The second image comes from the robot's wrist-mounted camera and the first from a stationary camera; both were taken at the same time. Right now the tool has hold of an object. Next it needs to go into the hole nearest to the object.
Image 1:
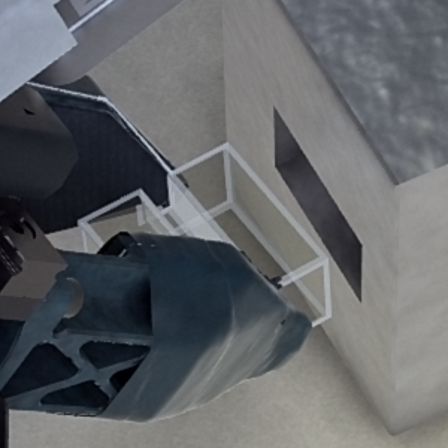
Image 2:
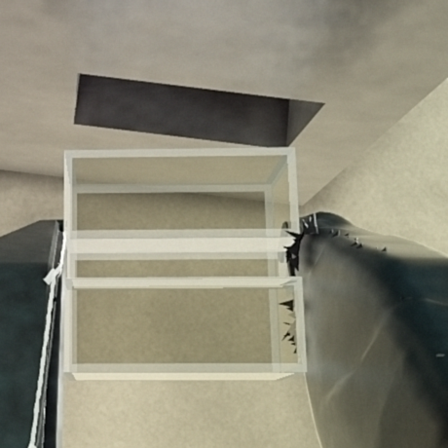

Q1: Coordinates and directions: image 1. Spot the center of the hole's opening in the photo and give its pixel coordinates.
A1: (317, 204)

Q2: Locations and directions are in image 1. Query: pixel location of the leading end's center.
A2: (279, 229)

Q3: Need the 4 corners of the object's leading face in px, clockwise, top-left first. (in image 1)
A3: (227, 141), (328, 258), (331, 316), (232, 201)

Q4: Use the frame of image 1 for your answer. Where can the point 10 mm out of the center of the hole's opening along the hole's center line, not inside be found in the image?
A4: (261, 228)

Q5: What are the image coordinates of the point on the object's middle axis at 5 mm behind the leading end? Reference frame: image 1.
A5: (253, 243)

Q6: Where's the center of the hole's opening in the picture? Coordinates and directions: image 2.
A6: (190, 114)

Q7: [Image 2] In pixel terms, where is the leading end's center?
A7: (174, 168)

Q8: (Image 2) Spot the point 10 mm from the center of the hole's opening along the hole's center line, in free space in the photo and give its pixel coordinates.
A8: (183, 187)

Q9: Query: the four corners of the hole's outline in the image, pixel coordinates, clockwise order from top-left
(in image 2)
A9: (77, 73), (325, 103), (286, 149), (73, 124)

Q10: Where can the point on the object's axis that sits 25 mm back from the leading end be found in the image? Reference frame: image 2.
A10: (178, 354)

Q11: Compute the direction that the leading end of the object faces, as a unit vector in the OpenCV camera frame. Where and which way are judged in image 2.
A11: [0.00, -0.98, 0.19]

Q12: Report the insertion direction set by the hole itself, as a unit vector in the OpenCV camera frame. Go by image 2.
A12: [0.11, -0.98, 0.18]

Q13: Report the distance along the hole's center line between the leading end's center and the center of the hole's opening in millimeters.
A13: 6.3 mm

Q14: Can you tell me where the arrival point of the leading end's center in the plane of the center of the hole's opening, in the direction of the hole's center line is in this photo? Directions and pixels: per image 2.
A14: (178, 124)

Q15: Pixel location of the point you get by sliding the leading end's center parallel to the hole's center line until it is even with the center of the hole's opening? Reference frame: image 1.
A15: (315, 214)

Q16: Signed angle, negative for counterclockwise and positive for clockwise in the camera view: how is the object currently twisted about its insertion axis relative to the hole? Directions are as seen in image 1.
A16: -4°

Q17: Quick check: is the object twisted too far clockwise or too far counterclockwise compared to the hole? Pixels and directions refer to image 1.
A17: counterclockwise

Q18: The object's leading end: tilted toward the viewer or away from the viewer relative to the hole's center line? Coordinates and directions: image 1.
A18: away

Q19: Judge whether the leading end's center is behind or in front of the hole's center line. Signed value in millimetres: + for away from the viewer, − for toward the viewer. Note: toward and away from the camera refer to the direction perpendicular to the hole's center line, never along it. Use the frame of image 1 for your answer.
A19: +3.7

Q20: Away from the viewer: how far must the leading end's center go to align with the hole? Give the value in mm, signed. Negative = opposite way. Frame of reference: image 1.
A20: -3.7

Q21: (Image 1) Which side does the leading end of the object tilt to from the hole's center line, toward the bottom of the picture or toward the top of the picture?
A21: up

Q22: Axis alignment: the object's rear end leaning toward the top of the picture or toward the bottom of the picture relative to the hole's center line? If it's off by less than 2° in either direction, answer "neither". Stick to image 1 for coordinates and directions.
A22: down

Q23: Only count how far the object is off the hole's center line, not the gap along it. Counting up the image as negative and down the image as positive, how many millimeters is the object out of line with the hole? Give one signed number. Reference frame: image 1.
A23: +1.3 mm

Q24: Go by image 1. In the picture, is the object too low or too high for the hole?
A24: It's too low in the picture.

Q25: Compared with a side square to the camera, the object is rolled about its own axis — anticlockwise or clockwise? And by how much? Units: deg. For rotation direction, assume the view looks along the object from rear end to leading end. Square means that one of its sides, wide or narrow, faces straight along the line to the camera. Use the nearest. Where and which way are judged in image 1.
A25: anticlockwise, 35°

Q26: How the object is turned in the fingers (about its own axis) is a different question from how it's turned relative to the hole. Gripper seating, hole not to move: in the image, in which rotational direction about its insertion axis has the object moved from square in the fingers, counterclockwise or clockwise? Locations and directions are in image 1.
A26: Counterclockwise
